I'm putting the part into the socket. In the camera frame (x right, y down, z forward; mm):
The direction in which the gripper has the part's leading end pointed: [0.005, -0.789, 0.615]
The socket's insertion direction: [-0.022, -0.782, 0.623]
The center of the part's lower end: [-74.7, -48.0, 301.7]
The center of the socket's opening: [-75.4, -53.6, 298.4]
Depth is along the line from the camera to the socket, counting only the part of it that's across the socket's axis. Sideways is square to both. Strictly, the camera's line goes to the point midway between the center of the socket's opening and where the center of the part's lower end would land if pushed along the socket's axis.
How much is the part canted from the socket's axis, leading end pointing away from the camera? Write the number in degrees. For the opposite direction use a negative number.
-1
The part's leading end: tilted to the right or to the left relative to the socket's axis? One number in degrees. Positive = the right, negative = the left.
1
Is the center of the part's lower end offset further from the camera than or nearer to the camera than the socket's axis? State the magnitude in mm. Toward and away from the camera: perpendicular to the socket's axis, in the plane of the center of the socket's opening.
Further, 5.5 mm
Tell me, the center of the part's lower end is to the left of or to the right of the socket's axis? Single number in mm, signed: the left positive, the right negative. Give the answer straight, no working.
-2.5
